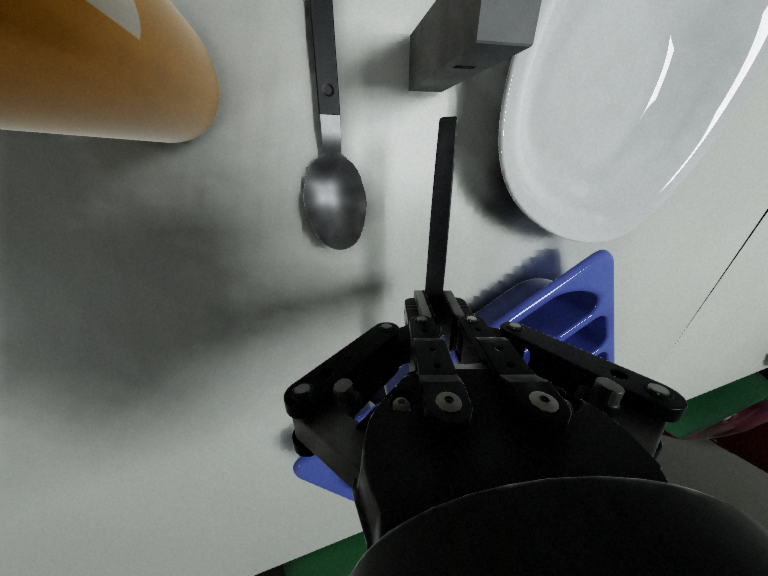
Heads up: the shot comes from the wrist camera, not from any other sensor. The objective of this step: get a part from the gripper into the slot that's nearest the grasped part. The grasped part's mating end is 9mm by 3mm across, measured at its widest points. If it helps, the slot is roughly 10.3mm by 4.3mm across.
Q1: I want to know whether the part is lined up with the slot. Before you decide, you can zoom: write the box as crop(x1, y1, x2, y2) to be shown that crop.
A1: crop(400, 50, 550, 200)
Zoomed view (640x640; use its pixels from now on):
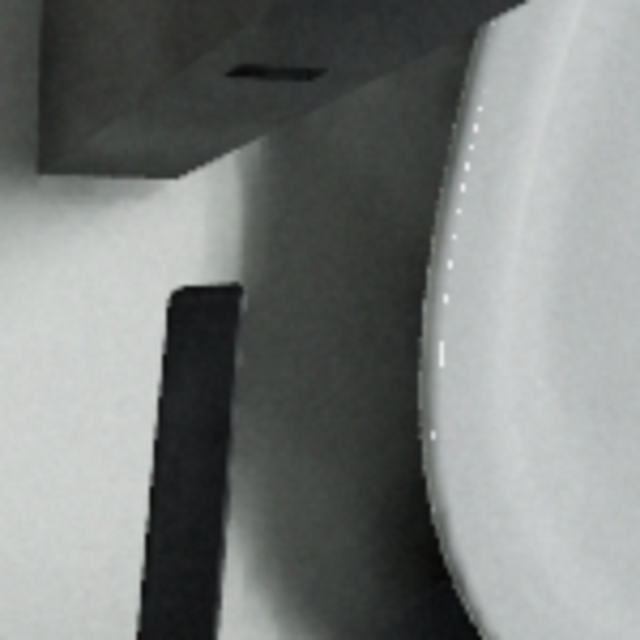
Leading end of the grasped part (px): [208, 285]
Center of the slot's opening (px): [275, 73]
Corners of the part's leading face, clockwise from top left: [168, 284], [245, 280], [247, 285], [171, 289]
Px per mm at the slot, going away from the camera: 2.7
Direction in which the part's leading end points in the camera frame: [0.00, -0.91, -0.41]
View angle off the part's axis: 81°
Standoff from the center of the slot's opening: 19 mm
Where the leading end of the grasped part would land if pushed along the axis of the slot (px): [227, 72]
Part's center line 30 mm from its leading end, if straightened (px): [181, 571]

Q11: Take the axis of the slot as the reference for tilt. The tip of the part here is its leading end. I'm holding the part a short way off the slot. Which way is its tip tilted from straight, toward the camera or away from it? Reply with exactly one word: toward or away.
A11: away

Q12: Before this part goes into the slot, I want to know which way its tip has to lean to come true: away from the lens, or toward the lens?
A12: Toward the lens

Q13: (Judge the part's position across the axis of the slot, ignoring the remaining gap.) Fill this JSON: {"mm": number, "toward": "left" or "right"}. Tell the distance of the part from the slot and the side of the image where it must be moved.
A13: {"mm": 5, "toward": "right"}

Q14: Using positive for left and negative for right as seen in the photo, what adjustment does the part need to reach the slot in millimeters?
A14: -5 mm

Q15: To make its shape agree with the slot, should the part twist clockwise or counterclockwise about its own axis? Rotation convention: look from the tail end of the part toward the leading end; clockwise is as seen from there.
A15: Clockwise
